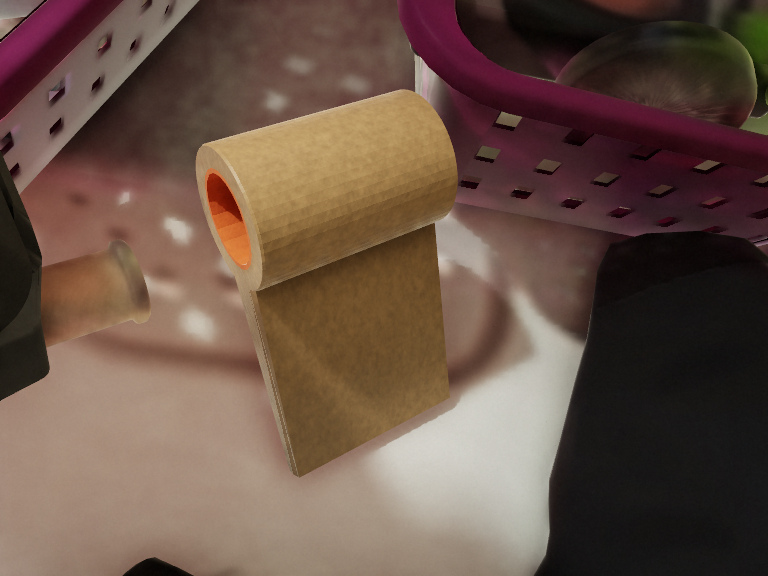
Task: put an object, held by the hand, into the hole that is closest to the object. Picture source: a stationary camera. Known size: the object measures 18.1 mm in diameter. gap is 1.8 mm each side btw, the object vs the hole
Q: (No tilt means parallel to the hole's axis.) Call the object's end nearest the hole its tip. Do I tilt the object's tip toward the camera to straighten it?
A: Yes.
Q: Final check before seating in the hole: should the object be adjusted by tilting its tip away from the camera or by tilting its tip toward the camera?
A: It should be adjusted by tilting its tip 2.9° toward the camera.
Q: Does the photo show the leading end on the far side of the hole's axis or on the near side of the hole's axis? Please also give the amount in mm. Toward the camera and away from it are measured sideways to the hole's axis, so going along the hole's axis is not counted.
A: 0.4 mm to the near side
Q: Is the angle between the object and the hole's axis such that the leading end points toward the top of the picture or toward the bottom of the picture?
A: down
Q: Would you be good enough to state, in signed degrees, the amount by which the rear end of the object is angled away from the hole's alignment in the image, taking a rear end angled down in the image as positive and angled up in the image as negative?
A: -2.7°
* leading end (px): (135, 279)
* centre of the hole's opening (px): (227, 219)
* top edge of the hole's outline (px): (210, 173)
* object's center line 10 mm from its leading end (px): (87, 294)
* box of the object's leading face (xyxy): [119, 238, 152, 319]
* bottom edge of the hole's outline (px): (244, 265)
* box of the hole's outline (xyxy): [207, 173, 249, 265]
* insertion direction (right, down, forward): [0.83, -0.35, 0.44]
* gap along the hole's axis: 23.4 mm
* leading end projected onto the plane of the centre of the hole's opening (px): (236, 244)
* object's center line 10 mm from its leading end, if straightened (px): (88, 296)
